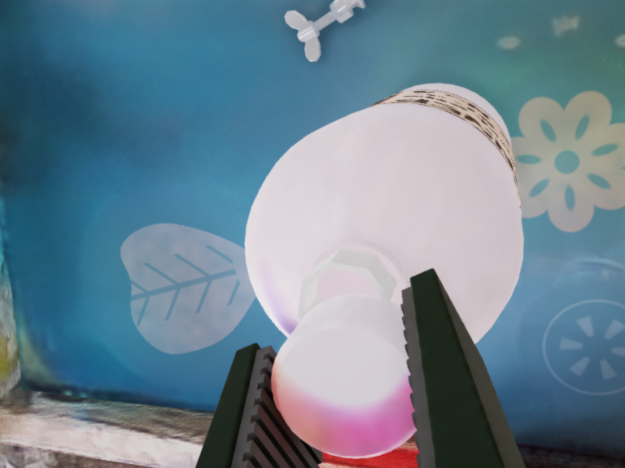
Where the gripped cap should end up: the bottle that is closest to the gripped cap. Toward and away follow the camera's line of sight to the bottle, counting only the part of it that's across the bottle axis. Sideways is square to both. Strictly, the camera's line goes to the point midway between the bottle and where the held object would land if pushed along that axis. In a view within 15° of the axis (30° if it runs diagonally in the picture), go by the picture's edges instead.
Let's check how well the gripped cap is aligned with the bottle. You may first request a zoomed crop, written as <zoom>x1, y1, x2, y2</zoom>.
<zoom>250, 198, 520, 468</zoom>
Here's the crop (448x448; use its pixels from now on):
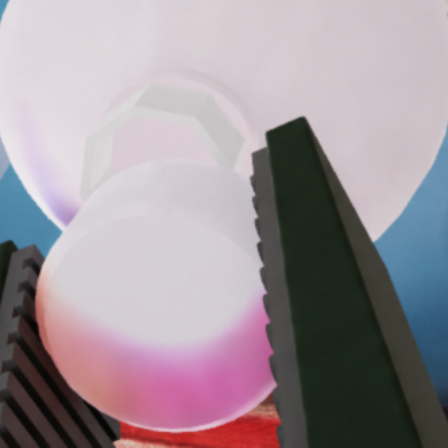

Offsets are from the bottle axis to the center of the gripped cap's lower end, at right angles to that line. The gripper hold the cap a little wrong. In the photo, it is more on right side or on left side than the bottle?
Right side

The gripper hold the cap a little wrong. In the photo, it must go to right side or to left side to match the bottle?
Left side

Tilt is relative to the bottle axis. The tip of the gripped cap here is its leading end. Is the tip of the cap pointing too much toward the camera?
No

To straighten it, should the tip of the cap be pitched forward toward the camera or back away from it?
The tip should be pitched forward toward the camera.

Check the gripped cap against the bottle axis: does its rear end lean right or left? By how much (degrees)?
0.1° right

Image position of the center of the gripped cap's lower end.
[182, 267]

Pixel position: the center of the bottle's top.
[155, 181]

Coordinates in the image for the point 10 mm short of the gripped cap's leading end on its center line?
[169, 300]

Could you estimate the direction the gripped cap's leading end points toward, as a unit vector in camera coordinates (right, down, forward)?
[0.21, -0.18, 0.96]

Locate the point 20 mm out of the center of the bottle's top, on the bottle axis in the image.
[121, 239]

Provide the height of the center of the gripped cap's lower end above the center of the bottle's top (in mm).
24.9

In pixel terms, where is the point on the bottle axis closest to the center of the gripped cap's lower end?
[111, 256]

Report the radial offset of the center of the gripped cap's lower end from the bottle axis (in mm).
8.5
